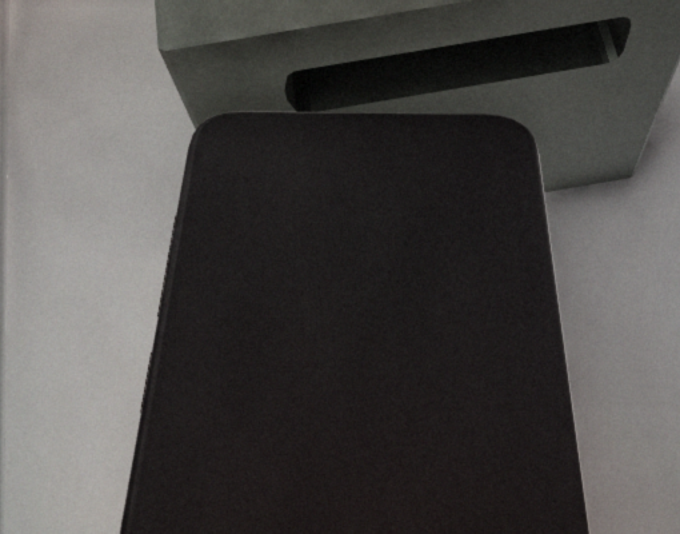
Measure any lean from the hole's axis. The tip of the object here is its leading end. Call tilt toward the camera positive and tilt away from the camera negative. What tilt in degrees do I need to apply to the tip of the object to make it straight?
+14°
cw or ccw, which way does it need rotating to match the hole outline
ccw
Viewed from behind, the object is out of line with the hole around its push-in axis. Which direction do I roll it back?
Counterclockwise
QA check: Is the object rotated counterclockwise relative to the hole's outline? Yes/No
No
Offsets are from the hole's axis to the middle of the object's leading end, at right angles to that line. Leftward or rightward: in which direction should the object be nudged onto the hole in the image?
Rightward
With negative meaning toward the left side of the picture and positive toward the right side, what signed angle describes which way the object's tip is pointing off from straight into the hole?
+7°
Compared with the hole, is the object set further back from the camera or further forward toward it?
Further forward
